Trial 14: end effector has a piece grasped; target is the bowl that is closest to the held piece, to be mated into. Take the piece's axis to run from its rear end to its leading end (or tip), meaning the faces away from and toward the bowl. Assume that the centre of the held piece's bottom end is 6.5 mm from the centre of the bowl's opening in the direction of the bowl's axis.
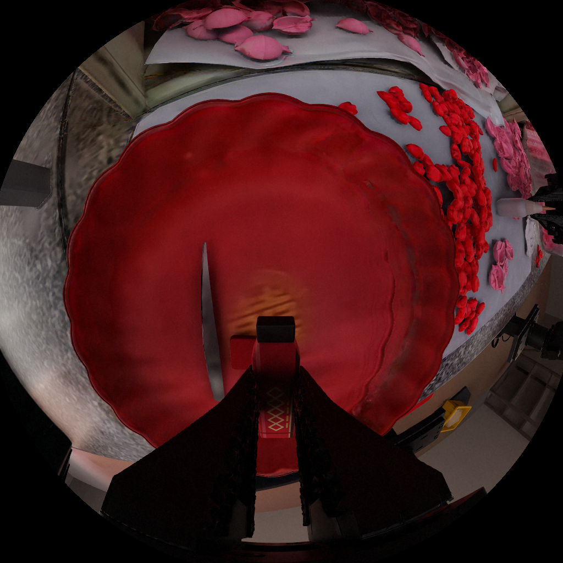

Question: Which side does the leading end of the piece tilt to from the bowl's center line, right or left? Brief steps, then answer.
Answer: Leading end at x=276, y=385
10 mm back along its center line: x=276, y=401
If it were straight, that would be at x=278, y=400
The difference has a component of 2.5 px left
At about 2.34 px/mm, that's 2.5 / 2.34 = 1.1 mm
Its rear end leans asin(1.1 / 10) = 6° that way, so its leading end points right
Answer: right

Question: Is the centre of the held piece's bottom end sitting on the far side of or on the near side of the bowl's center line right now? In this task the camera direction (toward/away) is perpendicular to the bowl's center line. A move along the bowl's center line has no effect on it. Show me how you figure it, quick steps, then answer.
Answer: Leading end at x=276, y=385, bowl at x=272, y=362
Gap along the axis ≈ 6.5 mm
Pushed straight in, it lands at x=274, y=377
Its miss has a component of 15.0 px to the far side
Scale that way ≈ 1.62 px/mm
Offset = 15.0 / 1.62 = 9.3 mm
Answer: far side

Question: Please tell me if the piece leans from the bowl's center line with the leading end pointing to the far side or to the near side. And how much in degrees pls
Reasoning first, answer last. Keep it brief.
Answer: Leading end at x=276, y=385
10 mm back along its center line: x=276, y=401
If it were straight, that would be at x=278, y=400
The difference has a component of 1.6 px to the far side
At about 1.56 px/mm, that's 1.6 / 1.56 = 1.0 mm
Its rear end leans asin(1.0 / 10) = 6° that way, so its leading end points to the near side
Answer: 6 degrees to the near side
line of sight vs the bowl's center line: 34 degrees
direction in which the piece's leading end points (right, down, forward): [-0.02, -0.30, 0.95]
